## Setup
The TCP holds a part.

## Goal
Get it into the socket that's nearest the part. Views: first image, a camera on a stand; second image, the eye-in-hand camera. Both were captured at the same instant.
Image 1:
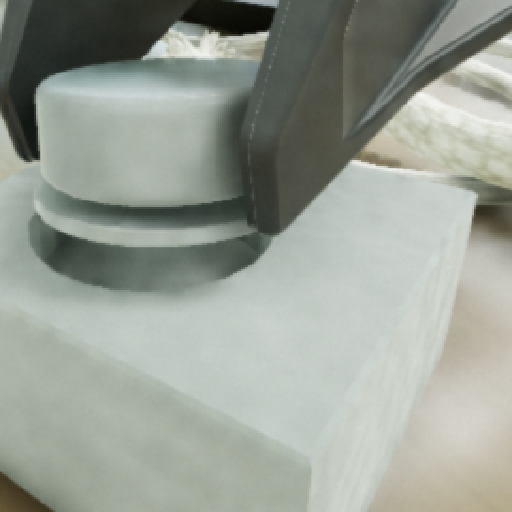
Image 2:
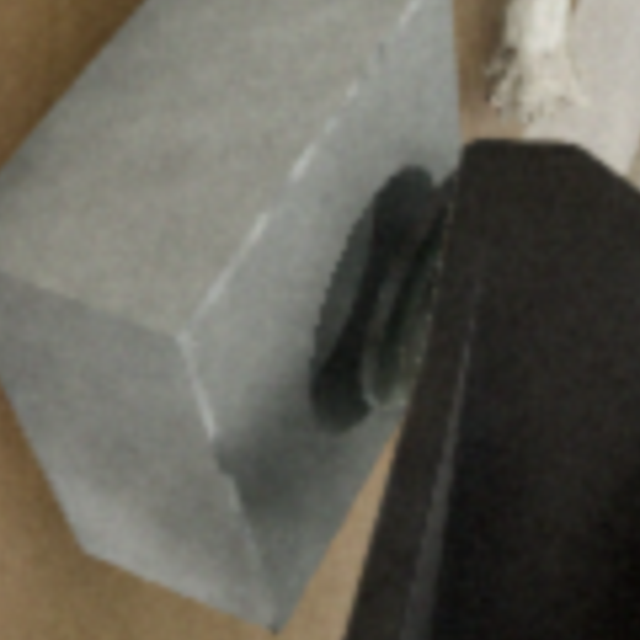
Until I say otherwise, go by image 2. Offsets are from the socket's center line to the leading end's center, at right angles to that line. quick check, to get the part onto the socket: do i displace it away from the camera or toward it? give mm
away from the camera, 1.7 mm
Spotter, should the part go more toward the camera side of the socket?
No
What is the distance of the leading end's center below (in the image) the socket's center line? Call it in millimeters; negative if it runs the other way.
-4.5
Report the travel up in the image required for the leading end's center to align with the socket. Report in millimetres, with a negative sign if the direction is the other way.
-4.5
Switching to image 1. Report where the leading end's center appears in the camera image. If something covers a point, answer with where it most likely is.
(165, 194)
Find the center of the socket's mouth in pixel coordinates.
(150, 219)
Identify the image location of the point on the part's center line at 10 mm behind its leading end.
(163, 110)
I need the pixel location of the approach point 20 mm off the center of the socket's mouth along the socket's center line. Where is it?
(149, 65)
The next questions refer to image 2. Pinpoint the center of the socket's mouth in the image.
(378, 301)
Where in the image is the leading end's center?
(433, 275)
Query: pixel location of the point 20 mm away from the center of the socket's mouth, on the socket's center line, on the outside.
(545, 354)
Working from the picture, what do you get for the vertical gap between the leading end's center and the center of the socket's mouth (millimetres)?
5.9 mm
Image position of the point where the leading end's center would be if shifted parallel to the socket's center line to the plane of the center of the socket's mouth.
(385, 260)
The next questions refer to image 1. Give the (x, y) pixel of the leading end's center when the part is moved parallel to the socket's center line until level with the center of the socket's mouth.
(165, 237)
